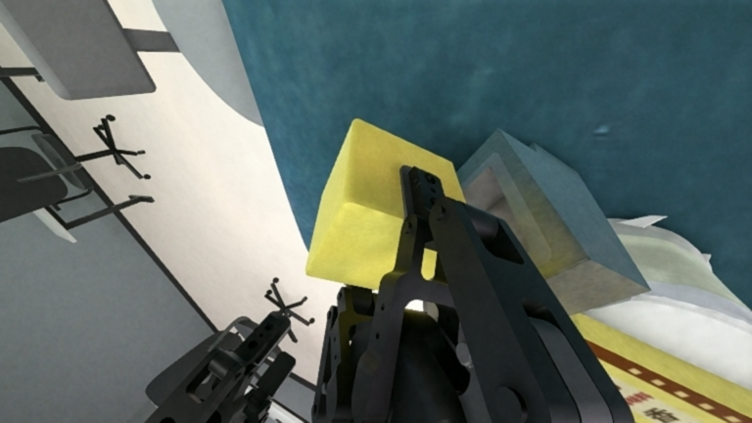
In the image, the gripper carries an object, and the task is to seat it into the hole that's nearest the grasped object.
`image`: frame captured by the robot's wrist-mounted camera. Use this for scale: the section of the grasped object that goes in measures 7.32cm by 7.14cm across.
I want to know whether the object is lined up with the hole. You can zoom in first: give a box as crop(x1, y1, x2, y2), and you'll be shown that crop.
crop(260, 80, 550, 370)
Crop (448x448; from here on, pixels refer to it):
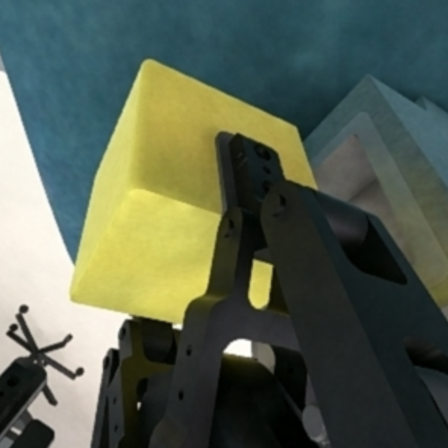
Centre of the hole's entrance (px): (312, 238)
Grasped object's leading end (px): (261, 230)
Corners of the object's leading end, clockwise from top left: (297, 126), (347, 253), (224, 334), (214, 217)
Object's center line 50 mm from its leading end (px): (161, 195)
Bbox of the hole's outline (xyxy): [256, 131, 421, 347]
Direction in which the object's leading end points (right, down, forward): [0.89, 0.31, 0.34]
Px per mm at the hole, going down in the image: 2.2
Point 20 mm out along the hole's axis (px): (276, 221)
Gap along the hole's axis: 20.1 mm
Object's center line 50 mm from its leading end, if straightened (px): (161, 187)
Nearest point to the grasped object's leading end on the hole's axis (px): (275, 221)
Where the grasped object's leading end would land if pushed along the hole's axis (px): (296, 245)

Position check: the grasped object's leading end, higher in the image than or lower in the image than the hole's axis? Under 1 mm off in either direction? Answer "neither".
Lower

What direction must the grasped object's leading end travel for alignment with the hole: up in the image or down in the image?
Up

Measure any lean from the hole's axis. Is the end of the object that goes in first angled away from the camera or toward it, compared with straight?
away

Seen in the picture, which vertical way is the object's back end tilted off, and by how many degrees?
Down, 3°

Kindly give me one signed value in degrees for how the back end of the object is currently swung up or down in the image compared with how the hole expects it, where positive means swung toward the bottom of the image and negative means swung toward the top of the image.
+3°

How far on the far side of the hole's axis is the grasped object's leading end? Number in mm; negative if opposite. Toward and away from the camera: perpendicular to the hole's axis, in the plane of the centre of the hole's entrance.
8.3

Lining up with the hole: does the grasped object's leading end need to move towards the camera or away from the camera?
Towards
